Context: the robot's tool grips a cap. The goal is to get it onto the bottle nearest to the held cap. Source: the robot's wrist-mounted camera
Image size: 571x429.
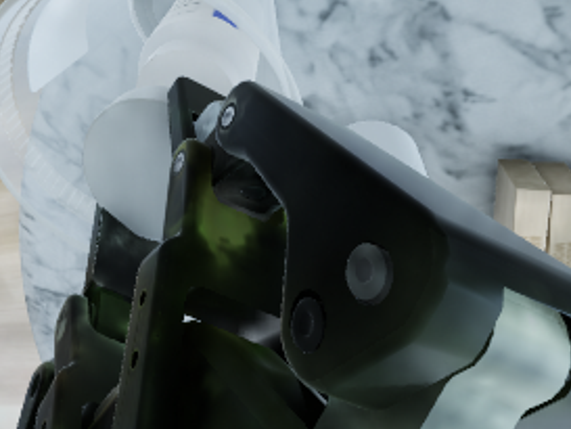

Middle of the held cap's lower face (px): (162,153)
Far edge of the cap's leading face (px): (137,208)
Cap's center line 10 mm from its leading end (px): (152,167)
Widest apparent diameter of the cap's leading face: 145 px
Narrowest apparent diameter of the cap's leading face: 122 px
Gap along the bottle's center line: 36.9 mm
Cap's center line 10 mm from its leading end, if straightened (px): (154,172)
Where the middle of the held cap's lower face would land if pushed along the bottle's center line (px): (185,99)
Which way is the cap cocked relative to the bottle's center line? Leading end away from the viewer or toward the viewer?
Away
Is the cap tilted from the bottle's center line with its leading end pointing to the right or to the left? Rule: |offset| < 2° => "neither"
Right
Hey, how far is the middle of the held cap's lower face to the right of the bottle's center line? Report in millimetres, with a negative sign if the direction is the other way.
0.6
